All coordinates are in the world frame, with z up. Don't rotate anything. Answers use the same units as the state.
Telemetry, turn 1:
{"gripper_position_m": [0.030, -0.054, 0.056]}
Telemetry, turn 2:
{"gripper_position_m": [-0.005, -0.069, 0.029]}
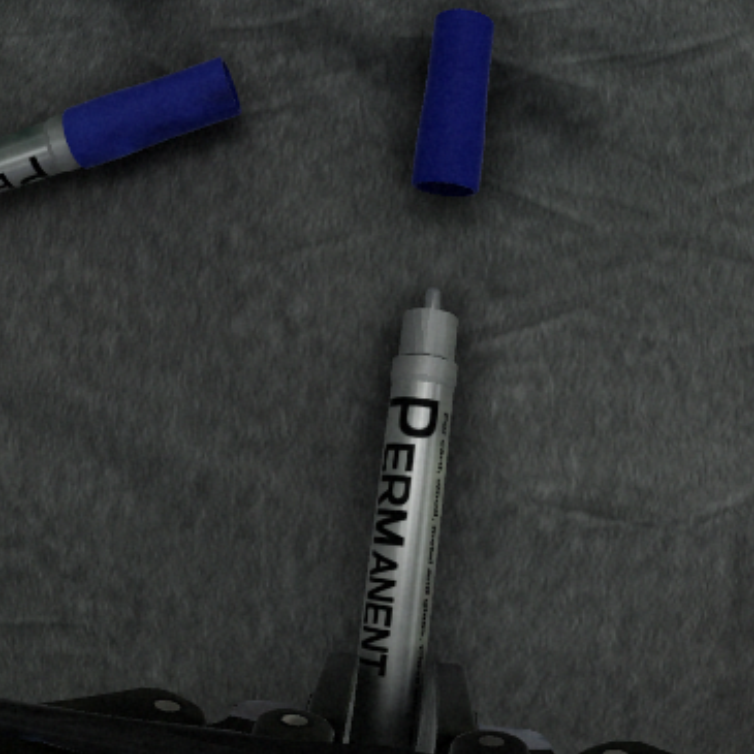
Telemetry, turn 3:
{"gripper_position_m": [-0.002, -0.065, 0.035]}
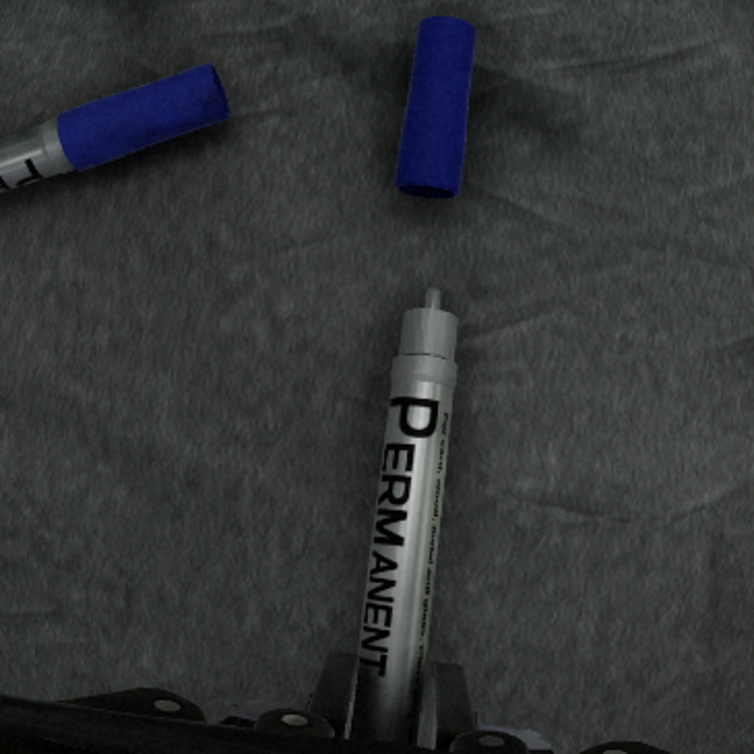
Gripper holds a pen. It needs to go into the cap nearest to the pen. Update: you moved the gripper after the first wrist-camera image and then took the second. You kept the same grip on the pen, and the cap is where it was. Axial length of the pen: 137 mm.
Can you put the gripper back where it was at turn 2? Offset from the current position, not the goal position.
[-0.003, -0.004, -0.006]
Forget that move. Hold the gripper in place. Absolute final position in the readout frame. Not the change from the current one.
[-0.002, -0.065, 0.035]
